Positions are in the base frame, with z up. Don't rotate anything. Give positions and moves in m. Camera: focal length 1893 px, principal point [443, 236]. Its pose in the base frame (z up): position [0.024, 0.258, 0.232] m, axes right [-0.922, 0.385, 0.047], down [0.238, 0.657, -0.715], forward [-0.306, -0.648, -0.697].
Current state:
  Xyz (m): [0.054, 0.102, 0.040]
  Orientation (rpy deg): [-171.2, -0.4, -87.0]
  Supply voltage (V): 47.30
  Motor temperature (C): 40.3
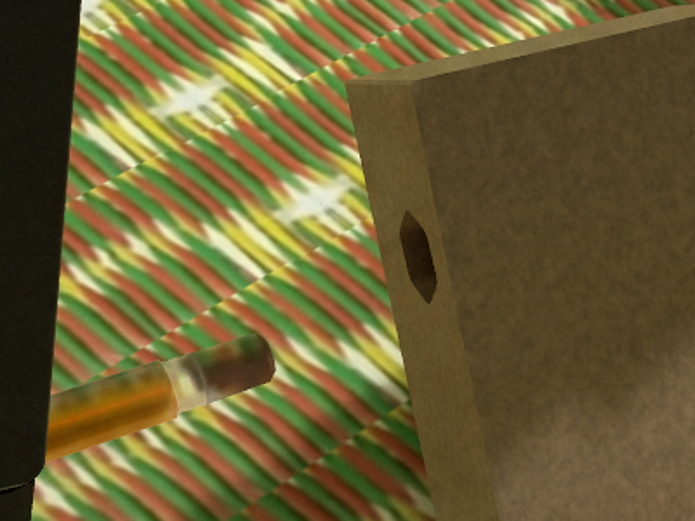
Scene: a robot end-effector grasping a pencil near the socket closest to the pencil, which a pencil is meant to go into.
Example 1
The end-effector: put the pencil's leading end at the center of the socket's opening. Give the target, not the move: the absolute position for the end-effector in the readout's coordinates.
[0.031, 0.097, 0.045]
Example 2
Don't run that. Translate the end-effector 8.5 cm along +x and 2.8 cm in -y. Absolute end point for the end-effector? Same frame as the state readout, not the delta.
[0.139, 0.074, 0.040]
